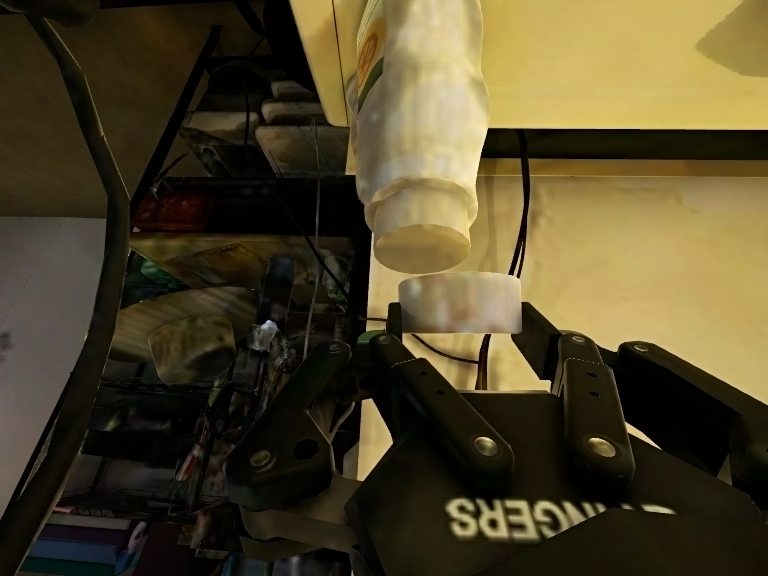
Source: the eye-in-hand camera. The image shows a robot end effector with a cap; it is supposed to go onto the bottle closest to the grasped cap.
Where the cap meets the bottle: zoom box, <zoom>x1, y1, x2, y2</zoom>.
<zoom>330, 140, 640, 450</zoom>
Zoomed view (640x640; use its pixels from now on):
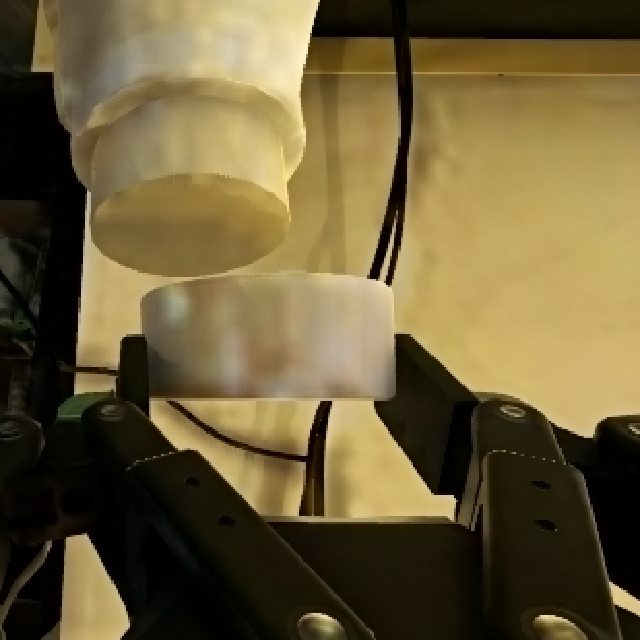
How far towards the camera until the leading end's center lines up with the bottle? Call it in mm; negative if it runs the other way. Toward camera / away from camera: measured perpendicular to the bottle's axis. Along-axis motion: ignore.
-3.2
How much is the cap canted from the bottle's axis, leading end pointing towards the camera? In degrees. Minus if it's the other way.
15
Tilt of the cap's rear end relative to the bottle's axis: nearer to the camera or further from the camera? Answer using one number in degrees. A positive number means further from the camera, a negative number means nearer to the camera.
15
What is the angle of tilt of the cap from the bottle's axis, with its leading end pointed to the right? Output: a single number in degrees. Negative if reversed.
2
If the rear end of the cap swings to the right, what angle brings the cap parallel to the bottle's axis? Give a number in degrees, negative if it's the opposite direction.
2
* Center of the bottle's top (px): (188, 232)
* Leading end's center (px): (261, 294)
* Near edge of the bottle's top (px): (179, 173)
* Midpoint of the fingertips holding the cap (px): (258, 361)
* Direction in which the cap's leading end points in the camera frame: [0.00, -0.99, 0.15]
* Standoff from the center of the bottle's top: 21.9 mm
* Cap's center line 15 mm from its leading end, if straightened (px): (266, 350)
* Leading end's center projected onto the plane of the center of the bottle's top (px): (255, 221)
